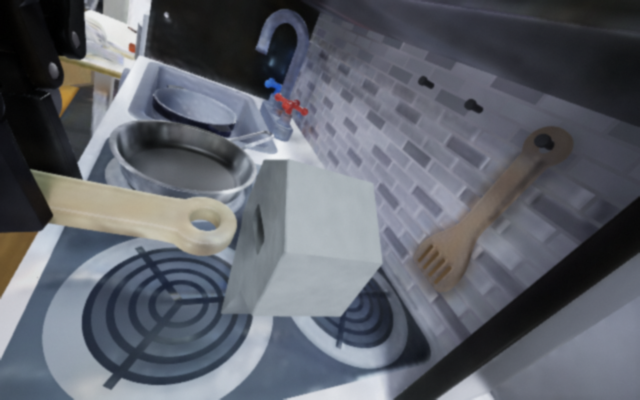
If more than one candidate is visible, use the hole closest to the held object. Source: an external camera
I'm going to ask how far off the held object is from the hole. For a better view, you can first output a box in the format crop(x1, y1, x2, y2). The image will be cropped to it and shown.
crop(0, 40, 360, 400)
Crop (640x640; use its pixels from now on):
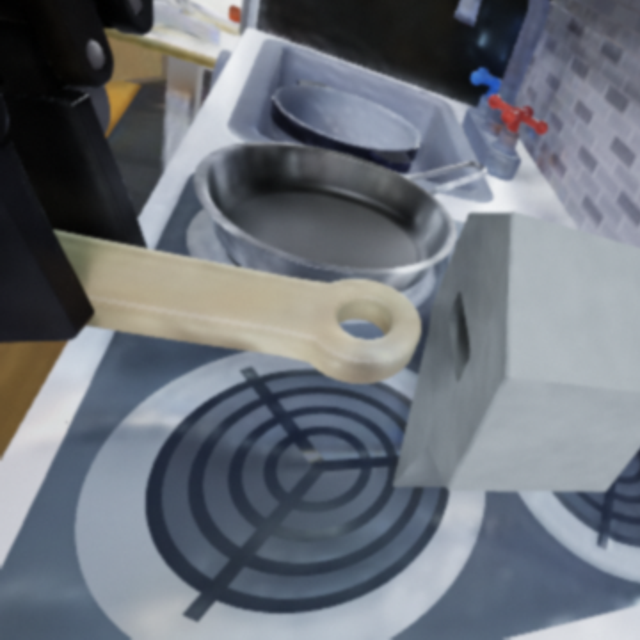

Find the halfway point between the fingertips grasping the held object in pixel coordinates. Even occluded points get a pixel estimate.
(54, 292)

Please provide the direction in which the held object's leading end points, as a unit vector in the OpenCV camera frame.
[0.89, 0.22, 0.40]

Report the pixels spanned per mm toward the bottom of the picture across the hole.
3.6

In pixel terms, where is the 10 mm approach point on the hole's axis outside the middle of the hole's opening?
(423, 328)

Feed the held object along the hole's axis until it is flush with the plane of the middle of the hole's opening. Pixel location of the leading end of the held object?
(460, 345)

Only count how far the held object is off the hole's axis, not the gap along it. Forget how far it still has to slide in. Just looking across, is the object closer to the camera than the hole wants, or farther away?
closer

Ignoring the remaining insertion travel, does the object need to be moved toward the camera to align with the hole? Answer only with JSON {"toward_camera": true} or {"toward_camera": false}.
{"toward_camera": false}

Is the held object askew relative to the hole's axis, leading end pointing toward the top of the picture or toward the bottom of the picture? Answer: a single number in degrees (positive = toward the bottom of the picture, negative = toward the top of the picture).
1

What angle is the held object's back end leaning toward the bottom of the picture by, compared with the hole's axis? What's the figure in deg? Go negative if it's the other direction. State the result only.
-1

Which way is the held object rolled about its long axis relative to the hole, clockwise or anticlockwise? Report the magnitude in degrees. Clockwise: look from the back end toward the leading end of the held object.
Clockwise, 9°

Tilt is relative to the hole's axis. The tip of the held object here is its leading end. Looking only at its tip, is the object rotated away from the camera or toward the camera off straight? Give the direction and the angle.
Toward the camera, 4°

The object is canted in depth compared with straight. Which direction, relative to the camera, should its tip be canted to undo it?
Away from the camera

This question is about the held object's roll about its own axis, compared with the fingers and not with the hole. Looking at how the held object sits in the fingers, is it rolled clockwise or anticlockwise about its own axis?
Clockwise

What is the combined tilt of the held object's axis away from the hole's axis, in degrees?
4°
